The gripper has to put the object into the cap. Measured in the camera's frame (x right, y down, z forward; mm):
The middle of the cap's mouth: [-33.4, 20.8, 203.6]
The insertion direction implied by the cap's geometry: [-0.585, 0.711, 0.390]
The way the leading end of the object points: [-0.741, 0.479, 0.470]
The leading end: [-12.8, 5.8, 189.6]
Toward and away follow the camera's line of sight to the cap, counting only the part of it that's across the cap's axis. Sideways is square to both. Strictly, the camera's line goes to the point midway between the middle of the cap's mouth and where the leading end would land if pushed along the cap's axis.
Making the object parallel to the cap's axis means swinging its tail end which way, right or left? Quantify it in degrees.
15 degrees left
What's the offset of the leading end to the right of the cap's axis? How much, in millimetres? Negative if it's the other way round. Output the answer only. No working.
6
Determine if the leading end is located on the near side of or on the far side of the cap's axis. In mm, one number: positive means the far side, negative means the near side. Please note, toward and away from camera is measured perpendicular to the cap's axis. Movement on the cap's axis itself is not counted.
-4
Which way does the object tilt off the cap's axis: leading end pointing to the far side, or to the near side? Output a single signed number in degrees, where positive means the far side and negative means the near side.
7
